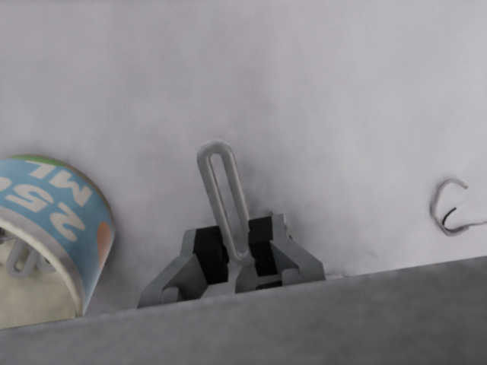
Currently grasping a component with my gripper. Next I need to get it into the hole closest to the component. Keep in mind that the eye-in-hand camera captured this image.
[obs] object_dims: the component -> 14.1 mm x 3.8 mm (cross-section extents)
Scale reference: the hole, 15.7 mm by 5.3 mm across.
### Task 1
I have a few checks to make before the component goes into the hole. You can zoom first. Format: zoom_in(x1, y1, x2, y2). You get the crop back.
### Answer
zoom_in(160, 130, 350, 320)
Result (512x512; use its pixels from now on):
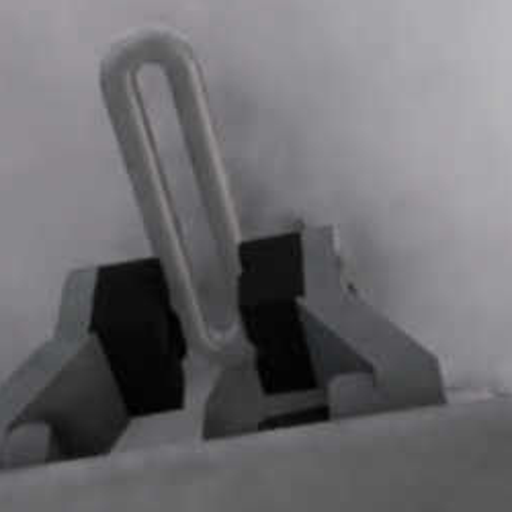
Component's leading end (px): (234, 360)
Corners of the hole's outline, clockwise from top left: (258, 419), (353, 398), (355, 421), (257, 441)
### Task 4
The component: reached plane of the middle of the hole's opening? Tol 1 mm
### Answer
No
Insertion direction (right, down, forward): [0.29, 0.86, 0.41]
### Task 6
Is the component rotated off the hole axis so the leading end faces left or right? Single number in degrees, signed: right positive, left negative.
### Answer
-3
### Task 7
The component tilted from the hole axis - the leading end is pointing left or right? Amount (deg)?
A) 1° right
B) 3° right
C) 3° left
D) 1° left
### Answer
C
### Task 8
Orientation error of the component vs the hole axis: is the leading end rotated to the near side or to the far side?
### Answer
Far side
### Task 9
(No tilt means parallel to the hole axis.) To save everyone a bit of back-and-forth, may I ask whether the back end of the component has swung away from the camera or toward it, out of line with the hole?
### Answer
Toward
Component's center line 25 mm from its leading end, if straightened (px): (186, 231)
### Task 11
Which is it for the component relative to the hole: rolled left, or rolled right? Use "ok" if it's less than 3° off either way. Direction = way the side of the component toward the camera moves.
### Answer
Right
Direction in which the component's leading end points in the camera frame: [0.22, 0.84, 0.49]
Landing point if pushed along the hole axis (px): (247, 397)
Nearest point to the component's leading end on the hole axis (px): (292, 381)
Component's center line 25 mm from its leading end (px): (197, 236)
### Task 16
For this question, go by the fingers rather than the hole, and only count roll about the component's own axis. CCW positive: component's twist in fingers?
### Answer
+10°
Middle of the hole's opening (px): (306, 420)
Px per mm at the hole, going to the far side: 4.1
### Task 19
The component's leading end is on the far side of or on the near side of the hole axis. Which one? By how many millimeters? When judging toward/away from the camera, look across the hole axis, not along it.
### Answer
Far side, 10.5 mm
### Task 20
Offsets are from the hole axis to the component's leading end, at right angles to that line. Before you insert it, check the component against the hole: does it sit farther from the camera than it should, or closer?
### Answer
Farther
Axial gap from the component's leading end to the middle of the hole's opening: 7.9 mm
